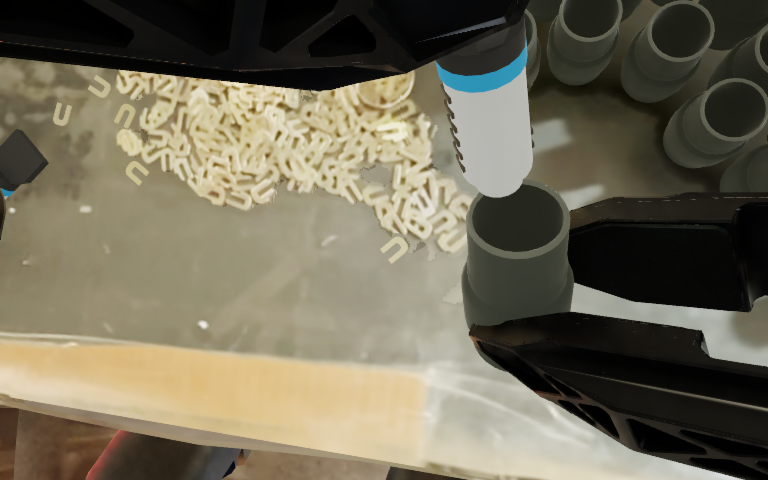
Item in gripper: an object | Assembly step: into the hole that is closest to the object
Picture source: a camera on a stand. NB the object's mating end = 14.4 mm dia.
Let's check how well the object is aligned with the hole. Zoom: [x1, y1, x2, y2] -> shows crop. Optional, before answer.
[360, 0, 690, 330]
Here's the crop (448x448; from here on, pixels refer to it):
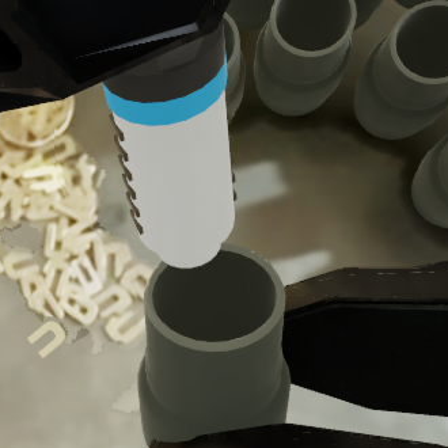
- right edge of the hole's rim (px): (277, 289)
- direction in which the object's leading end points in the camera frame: [0.24, 0.59, 0.77]
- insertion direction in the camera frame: [0.17, 0.61, 0.78]

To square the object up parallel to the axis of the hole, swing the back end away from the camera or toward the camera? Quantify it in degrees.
away, 1°

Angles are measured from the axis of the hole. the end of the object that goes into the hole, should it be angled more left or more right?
left
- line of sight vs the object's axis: 42°
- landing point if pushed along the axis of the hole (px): (188, 251)
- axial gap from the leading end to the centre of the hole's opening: 2 mm

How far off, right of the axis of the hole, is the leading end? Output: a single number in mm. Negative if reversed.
-4
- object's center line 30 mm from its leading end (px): (165, 87)
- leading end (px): (188, 243)

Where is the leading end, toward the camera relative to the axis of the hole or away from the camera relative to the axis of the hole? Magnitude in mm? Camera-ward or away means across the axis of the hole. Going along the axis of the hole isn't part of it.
away, 8 mm

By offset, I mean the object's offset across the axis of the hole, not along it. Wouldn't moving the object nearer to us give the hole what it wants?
Yes
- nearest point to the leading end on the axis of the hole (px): (213, 283)
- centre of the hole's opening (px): (213, 291)
